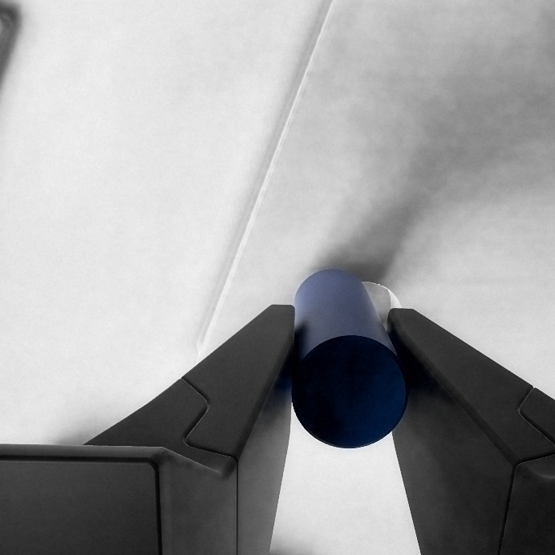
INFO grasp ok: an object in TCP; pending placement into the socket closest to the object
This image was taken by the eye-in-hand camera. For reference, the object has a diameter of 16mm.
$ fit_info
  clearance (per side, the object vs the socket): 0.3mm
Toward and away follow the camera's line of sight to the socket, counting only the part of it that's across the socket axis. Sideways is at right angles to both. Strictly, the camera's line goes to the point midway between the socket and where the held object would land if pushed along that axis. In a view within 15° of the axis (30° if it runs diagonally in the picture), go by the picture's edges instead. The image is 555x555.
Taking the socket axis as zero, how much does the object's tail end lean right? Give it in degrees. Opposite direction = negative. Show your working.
Leading end at (331, 306)
30 mm back along its center line: (341, 350)
If it were straight, that would be at (348, 353)
The difference has a component of 5.9 px left
At about 6.08 px/mm, that's 5.9 / 6.08 = 1.0 mm
Its tail end leans asin(1.0 / 30) = 2° that way, so its leading end points right
Final answer: -2
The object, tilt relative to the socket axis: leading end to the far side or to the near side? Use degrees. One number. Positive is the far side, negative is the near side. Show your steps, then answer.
If it were straight, the object would be seen about 16° from end-on
It's seen about 14° from end-on
Its tail end leans 16 - 14 = 2° to the near side, so its leading end points to the far side
Final answer: 2
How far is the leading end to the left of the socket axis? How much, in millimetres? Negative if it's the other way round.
5.3
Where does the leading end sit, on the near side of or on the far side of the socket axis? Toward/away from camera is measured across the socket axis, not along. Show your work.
Leading end at (331, 306), socket at (364, 319)
Gap along the axis ≈ 6.4 mm
Pushed straight in, it lands at (329, 298)
Its miss has a component of 33.3 px to the near side
Scale that way ≈ 4.38 px/mm
Offset = 33.3 / 4.38 = 7.6 mm
Final answer: Near side
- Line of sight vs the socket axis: 18°
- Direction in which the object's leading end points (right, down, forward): [-0.04, -0.12, 0.99]
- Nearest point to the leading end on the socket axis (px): (368, 327)
